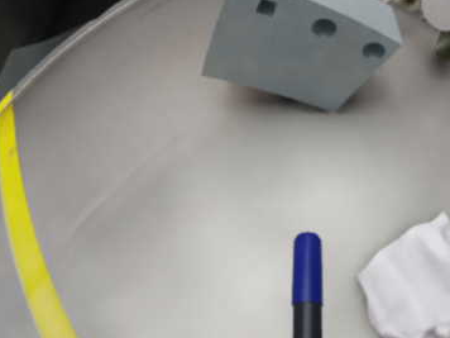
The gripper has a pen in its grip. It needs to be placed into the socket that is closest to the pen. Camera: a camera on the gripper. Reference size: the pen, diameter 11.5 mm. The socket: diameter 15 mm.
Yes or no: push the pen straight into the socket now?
No. Swing the pen's tail end 11° farther from the camera, pivoting on its leading end. Shift the pen 7 mm right and 3 mm closer to the camera. Then slide it straight in.
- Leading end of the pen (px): [307, 237]
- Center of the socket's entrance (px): [324, 28]
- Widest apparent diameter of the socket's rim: 25 px
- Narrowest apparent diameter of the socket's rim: 19 px
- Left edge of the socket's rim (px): [311, 28]
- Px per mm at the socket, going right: 1.7
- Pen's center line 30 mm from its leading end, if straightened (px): [306, 313]
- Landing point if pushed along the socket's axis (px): [313, 32]
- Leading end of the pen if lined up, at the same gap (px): [324, 235]
